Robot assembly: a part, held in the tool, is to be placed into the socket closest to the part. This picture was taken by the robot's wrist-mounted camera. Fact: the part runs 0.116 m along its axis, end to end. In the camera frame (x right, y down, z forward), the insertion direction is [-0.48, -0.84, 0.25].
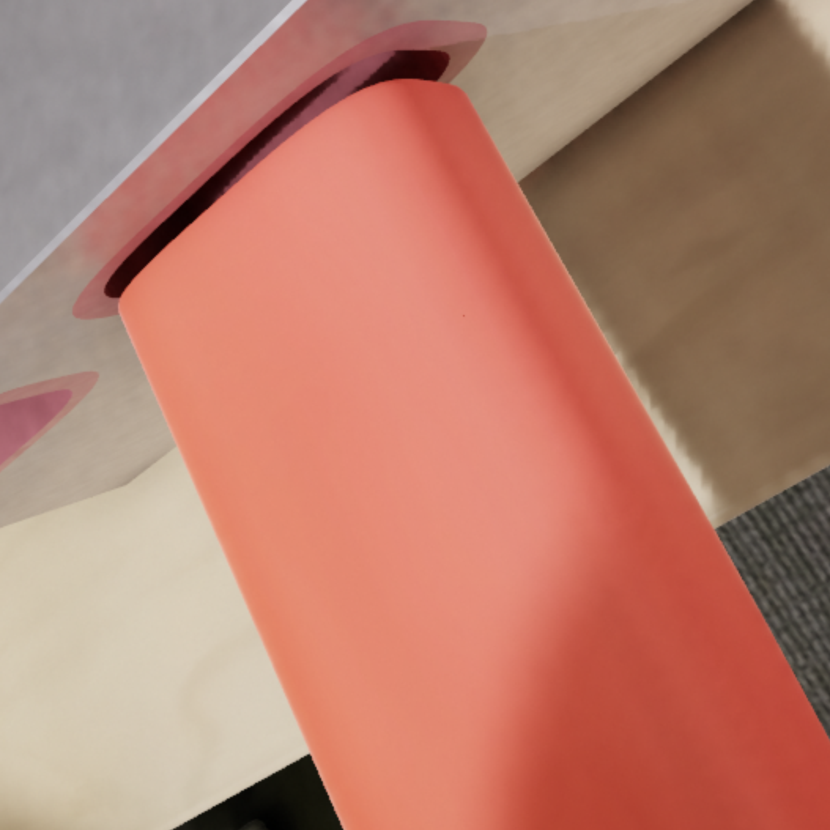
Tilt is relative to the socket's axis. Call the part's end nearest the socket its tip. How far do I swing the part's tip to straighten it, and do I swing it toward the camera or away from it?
4.7°, toward the camera
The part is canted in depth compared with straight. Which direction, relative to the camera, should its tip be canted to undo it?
Toward the camera
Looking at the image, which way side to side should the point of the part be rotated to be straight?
Left
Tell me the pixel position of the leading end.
(283, 205)
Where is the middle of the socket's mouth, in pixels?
(270, 182)
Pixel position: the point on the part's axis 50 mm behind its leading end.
(535, 717)
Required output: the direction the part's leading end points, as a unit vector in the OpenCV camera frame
[-0.42, -0.84, 0.33]
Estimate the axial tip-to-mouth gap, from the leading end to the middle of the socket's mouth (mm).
2.6 mm
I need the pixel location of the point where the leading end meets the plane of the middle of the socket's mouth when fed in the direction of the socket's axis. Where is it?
(270, 182)
